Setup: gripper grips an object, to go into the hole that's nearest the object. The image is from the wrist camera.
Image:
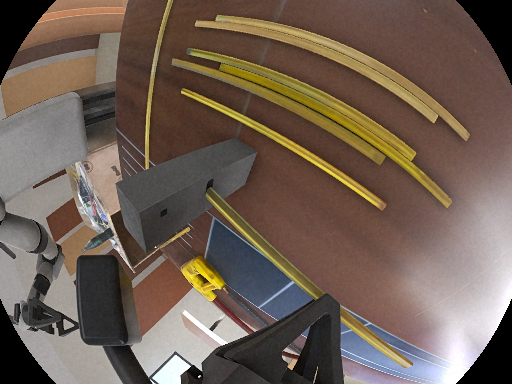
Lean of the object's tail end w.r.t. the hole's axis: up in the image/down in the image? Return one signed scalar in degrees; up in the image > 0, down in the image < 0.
-7.4
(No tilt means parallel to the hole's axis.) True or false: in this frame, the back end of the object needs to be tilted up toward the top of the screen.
True
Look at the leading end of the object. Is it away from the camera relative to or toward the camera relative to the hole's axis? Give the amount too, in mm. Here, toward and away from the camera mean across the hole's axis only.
away, 2 mm
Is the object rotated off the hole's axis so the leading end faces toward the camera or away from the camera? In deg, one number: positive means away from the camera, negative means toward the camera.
+0.8
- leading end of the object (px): (208, 192)
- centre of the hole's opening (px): (209, 186)
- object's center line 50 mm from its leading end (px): (255, 238)
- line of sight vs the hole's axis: 64.0°
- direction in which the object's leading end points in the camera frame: [-0.72, -0.64, 0.27]
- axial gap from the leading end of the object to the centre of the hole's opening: 1 mm
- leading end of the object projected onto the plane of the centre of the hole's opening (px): (207, 191)
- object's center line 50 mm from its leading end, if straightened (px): (261, 231)
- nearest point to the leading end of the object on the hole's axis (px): (210, 186)
